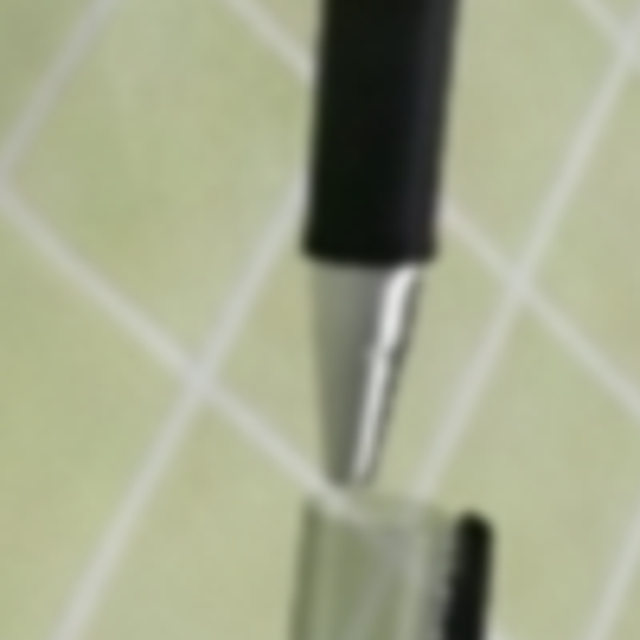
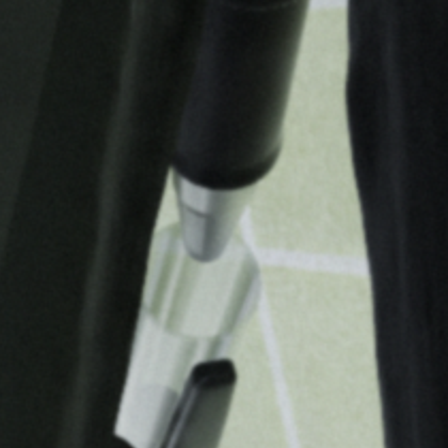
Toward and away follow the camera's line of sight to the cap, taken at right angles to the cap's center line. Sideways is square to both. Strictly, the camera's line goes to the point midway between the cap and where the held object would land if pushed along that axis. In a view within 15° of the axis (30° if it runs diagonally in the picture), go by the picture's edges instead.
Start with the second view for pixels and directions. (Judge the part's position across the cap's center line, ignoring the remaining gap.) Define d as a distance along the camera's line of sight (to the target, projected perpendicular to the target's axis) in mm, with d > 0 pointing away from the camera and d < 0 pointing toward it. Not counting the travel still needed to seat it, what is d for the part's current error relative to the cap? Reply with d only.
2.0

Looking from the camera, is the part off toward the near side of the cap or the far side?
Far side

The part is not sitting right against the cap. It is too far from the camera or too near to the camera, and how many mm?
Too far from the camera, by 2.0 mm.

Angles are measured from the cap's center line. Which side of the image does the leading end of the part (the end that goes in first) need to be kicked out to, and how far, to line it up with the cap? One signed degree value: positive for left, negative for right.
4°
